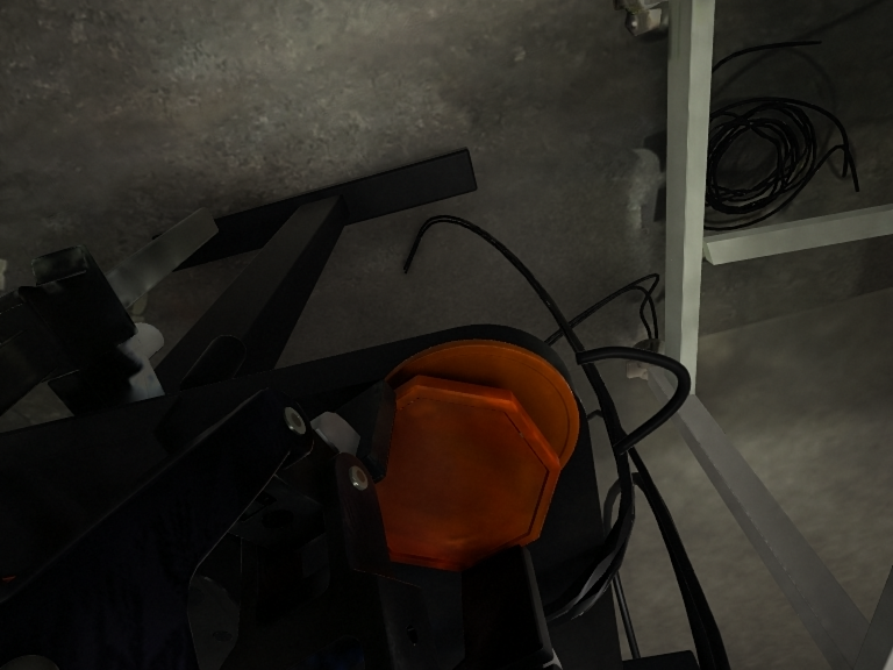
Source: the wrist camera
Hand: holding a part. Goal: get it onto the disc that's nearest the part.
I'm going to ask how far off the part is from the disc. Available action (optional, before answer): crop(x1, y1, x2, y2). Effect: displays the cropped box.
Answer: crop(260, 160, 740, 640)
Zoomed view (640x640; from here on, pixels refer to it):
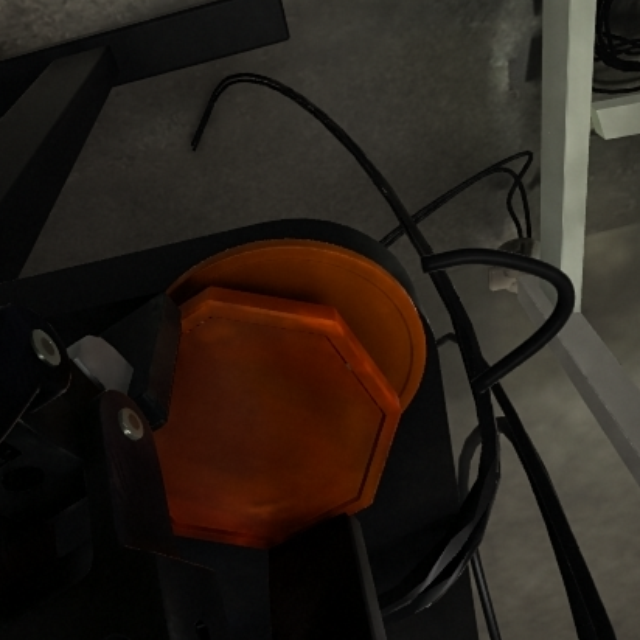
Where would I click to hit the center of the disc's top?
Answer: [282, 368]
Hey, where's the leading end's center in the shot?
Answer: [246, 417]
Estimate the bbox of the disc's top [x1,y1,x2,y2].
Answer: [139, 248, 425, 466]
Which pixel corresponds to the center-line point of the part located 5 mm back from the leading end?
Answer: [245, 432]
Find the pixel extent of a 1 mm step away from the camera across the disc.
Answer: 3.3
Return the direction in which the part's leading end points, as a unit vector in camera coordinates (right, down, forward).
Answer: [0.03, -0.39, 0.92]
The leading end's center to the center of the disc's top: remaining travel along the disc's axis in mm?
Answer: 8.4 mm
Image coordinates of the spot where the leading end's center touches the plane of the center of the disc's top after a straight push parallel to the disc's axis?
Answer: [245, 391]
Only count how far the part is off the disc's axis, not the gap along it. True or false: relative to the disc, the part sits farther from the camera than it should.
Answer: True
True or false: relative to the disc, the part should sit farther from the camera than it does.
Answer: False
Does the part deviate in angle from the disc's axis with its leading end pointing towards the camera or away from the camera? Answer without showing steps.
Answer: away
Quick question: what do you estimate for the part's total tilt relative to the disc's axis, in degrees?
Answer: 8
